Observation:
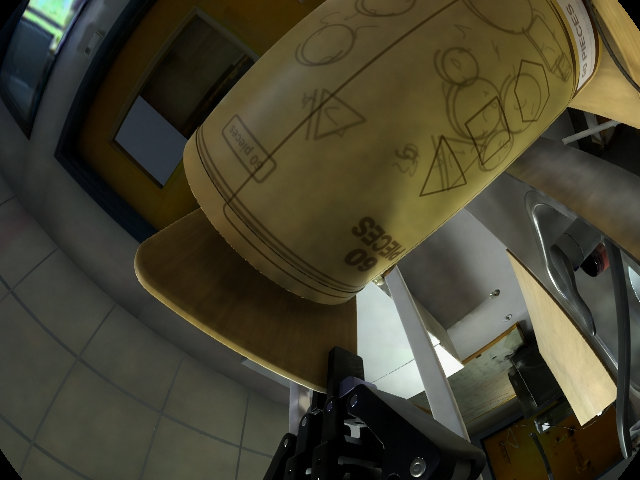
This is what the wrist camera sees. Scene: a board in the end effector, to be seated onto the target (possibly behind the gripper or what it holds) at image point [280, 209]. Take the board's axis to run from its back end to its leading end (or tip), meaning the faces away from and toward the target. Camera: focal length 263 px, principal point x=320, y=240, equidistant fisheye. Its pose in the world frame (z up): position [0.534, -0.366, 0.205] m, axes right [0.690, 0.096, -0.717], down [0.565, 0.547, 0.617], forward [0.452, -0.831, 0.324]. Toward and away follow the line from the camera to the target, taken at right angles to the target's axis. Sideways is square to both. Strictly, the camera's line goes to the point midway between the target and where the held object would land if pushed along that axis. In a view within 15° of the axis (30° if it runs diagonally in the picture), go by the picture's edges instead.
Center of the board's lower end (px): x=286, y=243
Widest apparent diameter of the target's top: 224 px
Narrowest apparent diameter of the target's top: 91 px
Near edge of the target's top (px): x=228, y=246
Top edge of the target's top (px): x=210, y=133
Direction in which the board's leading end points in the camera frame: [0.54, -0.76, -0.37]
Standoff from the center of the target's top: 21.2 mm
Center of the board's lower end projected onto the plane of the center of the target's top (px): x=303, y=227
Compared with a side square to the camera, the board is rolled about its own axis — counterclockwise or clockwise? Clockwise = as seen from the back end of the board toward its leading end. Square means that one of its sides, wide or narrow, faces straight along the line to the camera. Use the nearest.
Clockwise
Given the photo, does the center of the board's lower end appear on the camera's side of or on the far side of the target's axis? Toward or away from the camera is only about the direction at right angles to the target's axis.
Far side
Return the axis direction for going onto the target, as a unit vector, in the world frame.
[0.00, 0.00, -1.00]
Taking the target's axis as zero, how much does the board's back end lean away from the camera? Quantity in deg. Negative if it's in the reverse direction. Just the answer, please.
1
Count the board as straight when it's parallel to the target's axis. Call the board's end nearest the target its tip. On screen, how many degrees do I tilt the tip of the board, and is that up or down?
13°, down
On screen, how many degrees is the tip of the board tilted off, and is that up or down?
13°, up
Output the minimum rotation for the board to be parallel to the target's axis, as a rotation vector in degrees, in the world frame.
[4, -13, 0]
